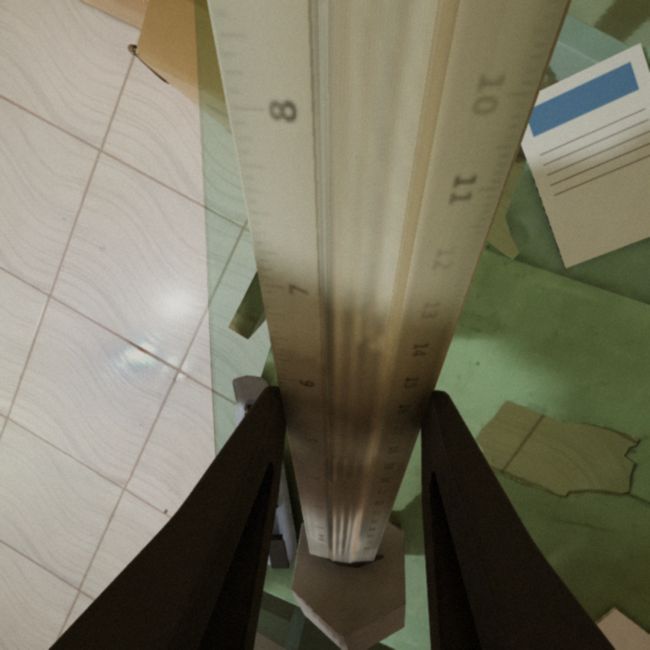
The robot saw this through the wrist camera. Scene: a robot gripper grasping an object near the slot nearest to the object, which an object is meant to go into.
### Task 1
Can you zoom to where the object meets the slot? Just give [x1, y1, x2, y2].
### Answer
[180, 400, 430, 650]
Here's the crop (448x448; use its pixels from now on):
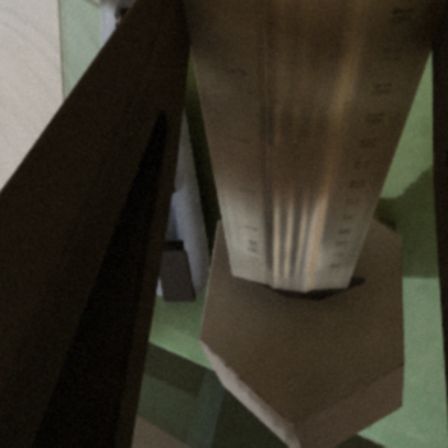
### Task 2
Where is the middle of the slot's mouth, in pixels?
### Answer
(303, 285)
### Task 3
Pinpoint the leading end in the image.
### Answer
(289, 284)
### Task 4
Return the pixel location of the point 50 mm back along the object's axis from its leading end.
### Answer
(293, 232)
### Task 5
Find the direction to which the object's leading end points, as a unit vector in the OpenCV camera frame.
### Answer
[0.02, 0.67, 0.74]
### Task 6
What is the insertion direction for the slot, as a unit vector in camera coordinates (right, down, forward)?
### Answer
[0.12, 0.76, 0.64]
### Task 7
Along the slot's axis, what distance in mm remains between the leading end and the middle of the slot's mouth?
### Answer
16.0 mm
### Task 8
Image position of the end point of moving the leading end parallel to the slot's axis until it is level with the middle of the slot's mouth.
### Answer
(294, 304)
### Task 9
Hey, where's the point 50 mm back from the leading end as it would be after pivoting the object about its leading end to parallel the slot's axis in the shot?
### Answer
(269, 203)
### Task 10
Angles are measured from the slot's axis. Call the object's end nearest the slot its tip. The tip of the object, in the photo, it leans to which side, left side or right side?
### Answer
left
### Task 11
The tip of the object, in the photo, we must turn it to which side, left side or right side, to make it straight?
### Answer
right
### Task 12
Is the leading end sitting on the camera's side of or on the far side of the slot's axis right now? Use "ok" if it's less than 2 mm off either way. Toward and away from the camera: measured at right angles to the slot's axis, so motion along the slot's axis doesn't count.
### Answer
camera's side
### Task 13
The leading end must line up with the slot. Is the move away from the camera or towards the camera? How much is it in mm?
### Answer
away, 4.0 mm
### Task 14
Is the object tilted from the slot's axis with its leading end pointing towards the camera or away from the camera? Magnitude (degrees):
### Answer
away, 8°
